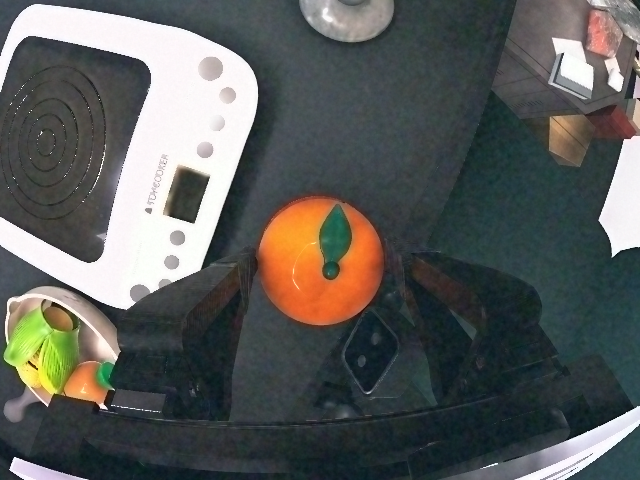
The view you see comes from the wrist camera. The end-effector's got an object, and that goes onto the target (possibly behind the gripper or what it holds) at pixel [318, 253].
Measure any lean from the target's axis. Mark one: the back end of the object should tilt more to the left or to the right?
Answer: left

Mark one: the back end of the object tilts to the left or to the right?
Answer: right

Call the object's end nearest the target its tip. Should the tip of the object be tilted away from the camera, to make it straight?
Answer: No

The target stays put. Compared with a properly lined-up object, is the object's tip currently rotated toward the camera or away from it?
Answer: The tip is rotated 8.4° away from the camera.

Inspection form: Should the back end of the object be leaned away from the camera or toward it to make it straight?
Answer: The back end should be leaned 8.4° away from the camera.
